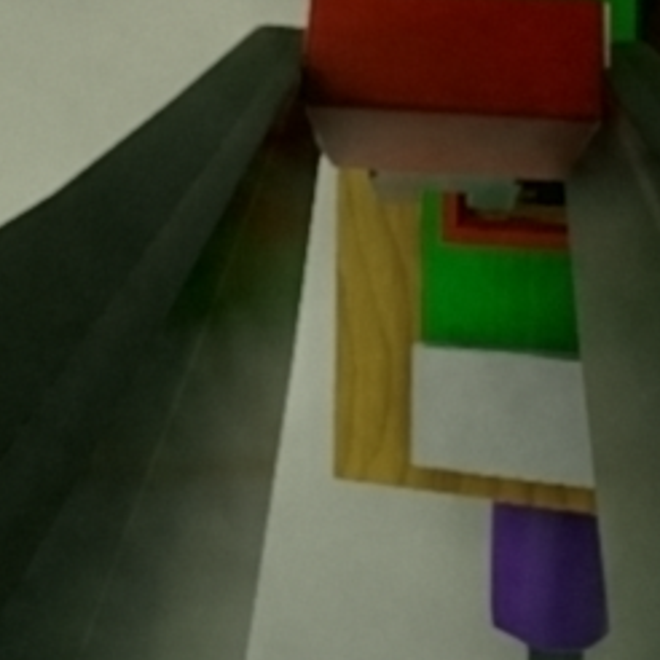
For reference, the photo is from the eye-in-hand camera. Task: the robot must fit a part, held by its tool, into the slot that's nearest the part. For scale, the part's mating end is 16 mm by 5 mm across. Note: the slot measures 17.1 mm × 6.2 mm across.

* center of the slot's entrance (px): [527, 202]
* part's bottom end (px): [443, 191]
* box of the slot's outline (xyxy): [460, 173, 596, 231]
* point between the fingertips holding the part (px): [456, 16]
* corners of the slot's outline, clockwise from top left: [460, 173], [595, 179], [596, 231], [460, 224]
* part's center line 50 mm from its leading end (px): [455, 54]
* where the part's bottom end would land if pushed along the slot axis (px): [467, 179]
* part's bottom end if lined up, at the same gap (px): [509, 216]
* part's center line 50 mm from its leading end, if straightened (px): [266, 280]
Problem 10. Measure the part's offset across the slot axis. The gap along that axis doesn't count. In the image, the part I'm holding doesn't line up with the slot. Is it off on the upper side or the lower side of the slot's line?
upper
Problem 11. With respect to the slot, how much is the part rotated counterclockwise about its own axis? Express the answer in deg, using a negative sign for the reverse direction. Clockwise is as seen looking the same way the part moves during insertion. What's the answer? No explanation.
0
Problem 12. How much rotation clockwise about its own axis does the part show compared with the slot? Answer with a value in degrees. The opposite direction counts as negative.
0
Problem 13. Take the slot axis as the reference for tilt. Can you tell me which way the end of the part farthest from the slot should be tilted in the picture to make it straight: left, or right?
Left
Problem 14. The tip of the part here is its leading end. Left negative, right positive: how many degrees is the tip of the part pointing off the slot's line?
-15°
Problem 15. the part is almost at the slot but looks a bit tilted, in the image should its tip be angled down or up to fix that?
its tip should be angled up.
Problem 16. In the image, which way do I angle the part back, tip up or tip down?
Tip up
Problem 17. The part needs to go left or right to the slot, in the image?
Right
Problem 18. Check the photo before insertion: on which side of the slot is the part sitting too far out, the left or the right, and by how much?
The left, 8 mm
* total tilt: 24 deg
